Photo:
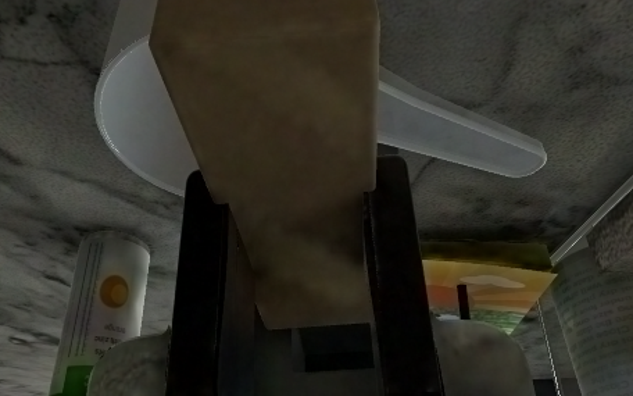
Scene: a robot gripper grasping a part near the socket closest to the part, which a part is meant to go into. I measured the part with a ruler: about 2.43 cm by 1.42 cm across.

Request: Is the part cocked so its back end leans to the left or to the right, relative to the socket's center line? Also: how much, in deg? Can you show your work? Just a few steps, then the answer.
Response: Leading end at (317, 299)
50 mm back along its center line: (291, 151)
If it were straight, that would be at (294, 165)
The difference has a component of 1.6 px to the left
At about 6.69 px/mm, that's 1.6 / 6.69 = 0.2 mm
Its back end leans asin(0.2 / 50) = 0° that way
So: 0°
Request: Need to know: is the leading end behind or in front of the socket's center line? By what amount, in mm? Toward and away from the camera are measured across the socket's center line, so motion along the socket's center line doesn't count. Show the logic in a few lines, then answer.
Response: Leading end at (317, 299), socket at (345, 337)
Gap along the axis ≈ 7.0 mm
Pushed straight in, it lands at (319, 310)
Its miss has a component of 30.0 px away from the viewer
Scale that way ≈ 3.92 px/mm
Offset = 30.0 / 3.92 = 7.7 mm
So: behind, 7.7 mm
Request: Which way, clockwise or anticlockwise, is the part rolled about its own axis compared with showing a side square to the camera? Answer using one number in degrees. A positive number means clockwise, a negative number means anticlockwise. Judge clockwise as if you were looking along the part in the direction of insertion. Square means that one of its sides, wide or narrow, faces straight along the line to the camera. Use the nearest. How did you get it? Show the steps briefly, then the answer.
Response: Across its leading end, its midline runs from (266, 303) to (369, 295)
Square to the camera, that would run from (266, 308) to (369, 290)
So it's rolled about 7° clockwise
So: 7
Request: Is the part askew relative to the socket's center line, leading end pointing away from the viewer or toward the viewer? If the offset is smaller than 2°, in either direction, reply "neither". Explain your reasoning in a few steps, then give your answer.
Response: If it were straight, the part would be seen about 23° from end-on
It's seen about 27° from end-on
Its back end leans 27 - 23 = 4° away from the viewer, so its leading end points toward the viewer
So: toward
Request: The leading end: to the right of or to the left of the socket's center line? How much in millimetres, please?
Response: left, 5.3 mm
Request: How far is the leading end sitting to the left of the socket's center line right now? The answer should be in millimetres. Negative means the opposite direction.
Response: 5.3
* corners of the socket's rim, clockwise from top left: (291, 310), (395, 303), (403, 366), (292, 373)
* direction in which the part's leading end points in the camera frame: [0.09, 0.53, 0.84]
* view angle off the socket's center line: 19°
